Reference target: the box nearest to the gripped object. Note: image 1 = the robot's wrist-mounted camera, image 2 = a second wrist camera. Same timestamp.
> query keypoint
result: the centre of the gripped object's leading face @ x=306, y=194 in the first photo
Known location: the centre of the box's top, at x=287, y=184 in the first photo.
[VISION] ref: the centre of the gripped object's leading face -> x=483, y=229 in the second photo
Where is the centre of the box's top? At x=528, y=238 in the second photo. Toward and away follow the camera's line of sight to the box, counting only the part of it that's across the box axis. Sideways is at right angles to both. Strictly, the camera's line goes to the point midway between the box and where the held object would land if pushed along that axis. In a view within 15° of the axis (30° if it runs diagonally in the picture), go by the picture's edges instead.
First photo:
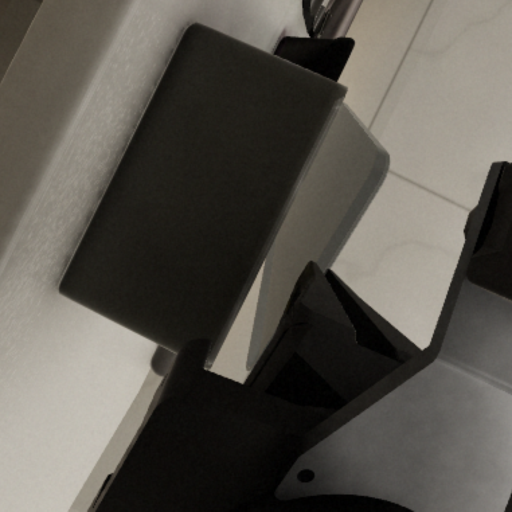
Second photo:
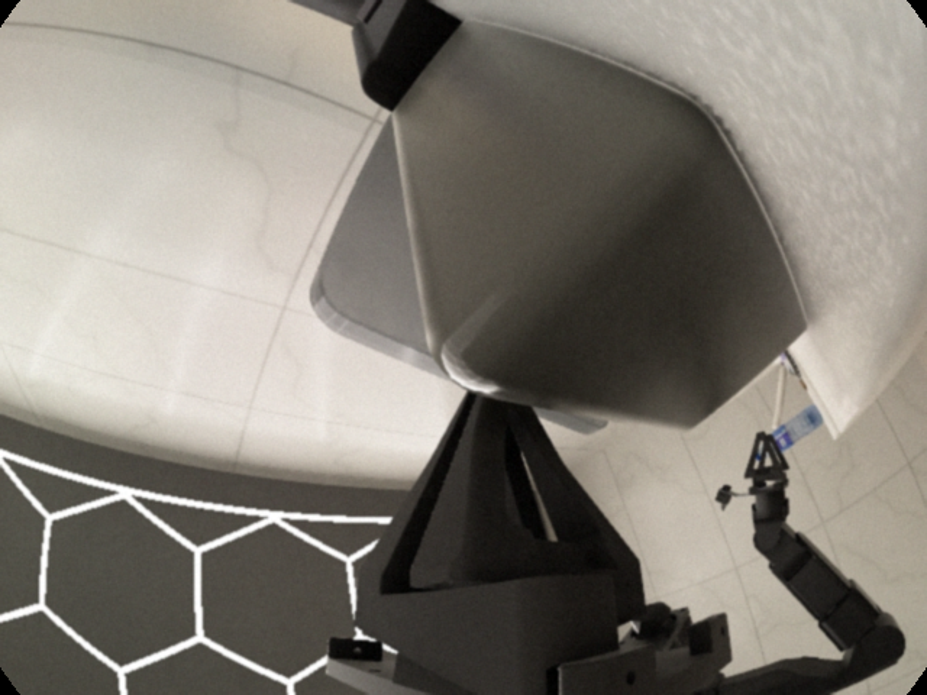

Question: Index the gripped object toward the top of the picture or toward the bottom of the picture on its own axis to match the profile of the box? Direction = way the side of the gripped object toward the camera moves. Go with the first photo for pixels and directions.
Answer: up
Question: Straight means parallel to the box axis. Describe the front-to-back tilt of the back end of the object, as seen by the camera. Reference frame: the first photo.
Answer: Leaning away from the camera
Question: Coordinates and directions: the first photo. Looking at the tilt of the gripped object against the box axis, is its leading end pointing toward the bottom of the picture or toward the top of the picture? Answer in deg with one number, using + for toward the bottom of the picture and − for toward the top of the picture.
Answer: -1
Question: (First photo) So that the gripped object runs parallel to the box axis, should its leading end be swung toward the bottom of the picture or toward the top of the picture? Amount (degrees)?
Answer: down, 1°
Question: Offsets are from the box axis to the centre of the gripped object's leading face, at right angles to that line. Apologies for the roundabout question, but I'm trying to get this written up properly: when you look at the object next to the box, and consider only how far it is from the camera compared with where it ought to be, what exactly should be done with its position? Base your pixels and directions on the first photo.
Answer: Move it closer to the camera
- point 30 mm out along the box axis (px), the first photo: x=326, y=202
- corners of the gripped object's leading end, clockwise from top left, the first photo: x=338, y=98, x=382, y=153, x=242, y=384, x=274, y=211
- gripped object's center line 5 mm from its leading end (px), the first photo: x=312, y=197
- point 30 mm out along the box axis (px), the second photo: x=491, y=281
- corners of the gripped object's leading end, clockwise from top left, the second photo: x=393, y=107, x=542, y=208, x=614, y=434, x=306, y=301
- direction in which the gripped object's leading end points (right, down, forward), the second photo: [0.60, -0.53, -0.60]
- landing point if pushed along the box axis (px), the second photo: x=503, y=204
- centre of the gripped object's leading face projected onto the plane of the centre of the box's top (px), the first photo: x=285, y=184
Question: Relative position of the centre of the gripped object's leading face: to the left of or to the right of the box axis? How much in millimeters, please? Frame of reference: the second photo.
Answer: left, 20.5 mm
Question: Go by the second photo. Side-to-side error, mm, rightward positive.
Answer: -20.5 mm
